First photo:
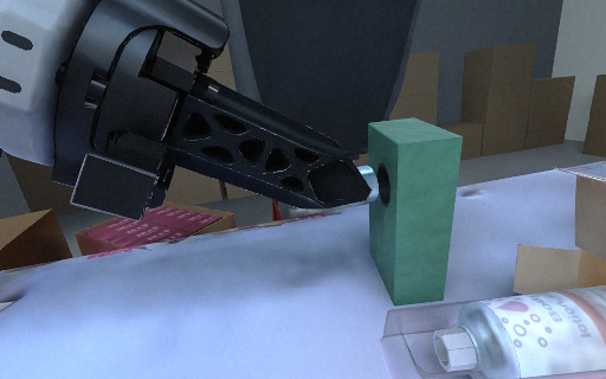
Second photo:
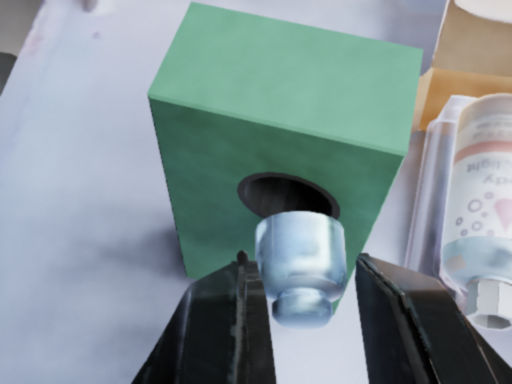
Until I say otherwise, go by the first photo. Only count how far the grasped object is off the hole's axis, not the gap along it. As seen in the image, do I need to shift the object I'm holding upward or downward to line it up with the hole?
downward

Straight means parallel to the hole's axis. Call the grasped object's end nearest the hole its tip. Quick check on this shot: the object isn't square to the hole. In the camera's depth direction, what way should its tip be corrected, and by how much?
Toward the camera, 13.7°

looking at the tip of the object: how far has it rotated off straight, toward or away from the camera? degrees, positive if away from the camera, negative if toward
+13.7°

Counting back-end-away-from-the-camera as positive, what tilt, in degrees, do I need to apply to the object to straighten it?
13.7 degrees

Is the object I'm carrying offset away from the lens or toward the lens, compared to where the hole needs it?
It's offset toward the lens.

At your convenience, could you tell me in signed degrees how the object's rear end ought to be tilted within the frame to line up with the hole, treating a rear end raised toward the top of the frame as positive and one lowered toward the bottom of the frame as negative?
+4.5°
